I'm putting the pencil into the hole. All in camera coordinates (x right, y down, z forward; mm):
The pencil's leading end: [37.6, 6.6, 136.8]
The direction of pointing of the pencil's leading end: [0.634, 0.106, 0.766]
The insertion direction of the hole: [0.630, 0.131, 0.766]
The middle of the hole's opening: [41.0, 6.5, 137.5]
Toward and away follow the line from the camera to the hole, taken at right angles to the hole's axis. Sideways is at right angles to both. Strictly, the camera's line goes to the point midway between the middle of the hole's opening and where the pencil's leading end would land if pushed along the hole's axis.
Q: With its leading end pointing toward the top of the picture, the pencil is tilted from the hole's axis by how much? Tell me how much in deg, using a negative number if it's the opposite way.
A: 1.4
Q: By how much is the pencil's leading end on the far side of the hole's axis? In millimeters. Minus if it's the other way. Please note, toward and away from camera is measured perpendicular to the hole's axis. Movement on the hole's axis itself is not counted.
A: 2.1
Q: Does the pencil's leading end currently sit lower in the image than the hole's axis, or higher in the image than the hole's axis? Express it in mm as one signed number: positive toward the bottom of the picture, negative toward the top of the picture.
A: 0.9
